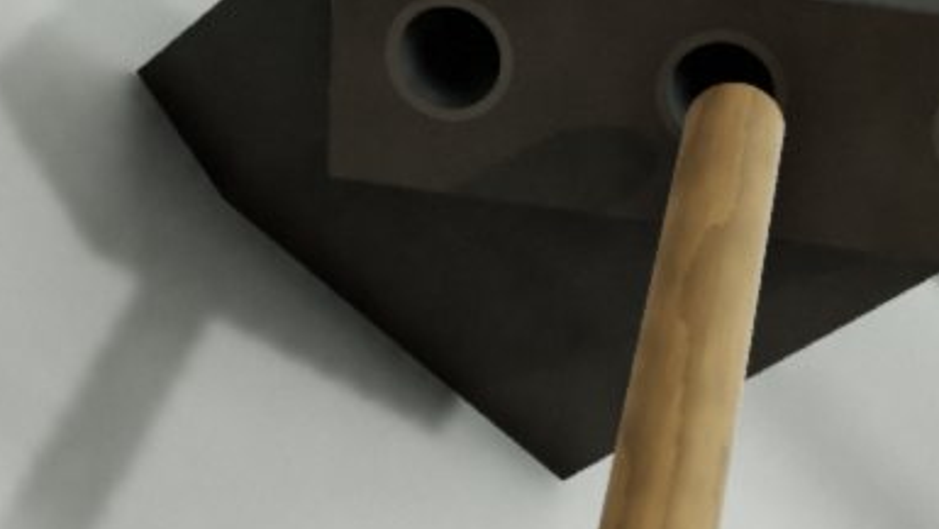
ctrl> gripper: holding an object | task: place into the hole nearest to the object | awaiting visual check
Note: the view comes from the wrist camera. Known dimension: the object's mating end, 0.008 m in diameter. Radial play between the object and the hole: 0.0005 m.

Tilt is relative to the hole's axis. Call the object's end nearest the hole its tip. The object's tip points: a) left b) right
a

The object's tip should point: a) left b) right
b

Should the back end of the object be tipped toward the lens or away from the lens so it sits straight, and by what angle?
Toward the lens, 9°

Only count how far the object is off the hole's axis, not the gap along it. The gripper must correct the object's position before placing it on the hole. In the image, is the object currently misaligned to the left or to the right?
To the right

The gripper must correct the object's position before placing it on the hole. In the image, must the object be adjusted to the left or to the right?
To the left

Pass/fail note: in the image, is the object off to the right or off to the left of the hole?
Off to the right
